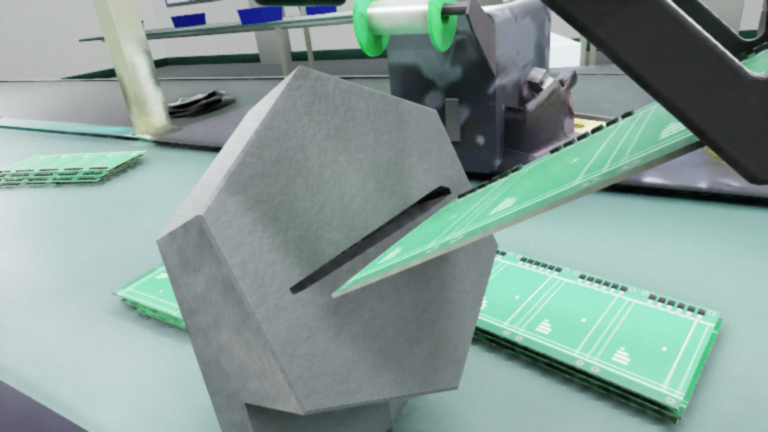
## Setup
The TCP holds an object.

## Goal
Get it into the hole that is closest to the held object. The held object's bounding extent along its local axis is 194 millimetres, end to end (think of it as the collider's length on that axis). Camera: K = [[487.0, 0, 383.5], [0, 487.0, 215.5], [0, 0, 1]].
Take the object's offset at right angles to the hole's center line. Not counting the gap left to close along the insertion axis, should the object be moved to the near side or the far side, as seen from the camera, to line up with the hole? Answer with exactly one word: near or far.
near
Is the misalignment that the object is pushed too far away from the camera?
Yes
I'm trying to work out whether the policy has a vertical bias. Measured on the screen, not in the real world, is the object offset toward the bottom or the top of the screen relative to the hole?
Bottom
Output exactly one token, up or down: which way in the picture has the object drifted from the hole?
down
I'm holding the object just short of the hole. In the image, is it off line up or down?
down
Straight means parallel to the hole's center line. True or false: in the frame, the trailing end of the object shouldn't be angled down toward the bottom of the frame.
False
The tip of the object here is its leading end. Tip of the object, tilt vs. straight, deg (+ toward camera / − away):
9°
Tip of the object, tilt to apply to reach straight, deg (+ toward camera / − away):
-9°
